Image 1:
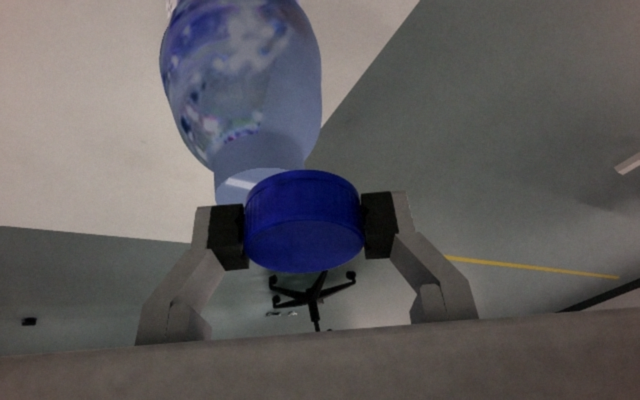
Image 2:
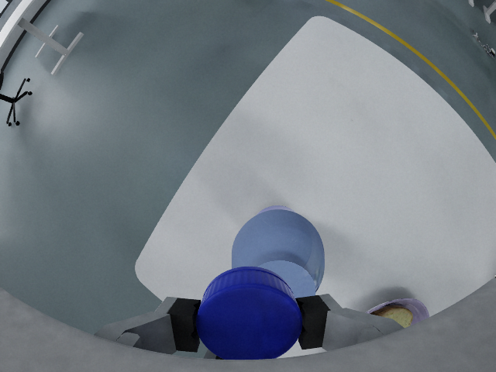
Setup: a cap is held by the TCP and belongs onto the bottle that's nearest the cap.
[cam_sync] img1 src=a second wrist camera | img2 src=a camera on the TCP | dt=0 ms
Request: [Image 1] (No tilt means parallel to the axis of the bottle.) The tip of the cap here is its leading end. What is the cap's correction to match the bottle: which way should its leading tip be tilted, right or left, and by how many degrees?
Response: Left, 8 degrees

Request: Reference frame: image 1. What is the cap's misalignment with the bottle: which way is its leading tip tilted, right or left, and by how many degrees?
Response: Right, 8 degrees

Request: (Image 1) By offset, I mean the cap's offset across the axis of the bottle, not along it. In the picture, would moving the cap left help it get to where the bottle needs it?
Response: Yes

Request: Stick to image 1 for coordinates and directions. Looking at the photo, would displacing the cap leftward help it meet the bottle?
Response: Yes

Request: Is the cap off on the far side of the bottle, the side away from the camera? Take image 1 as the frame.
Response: No

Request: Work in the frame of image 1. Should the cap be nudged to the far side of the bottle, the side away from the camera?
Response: Yes
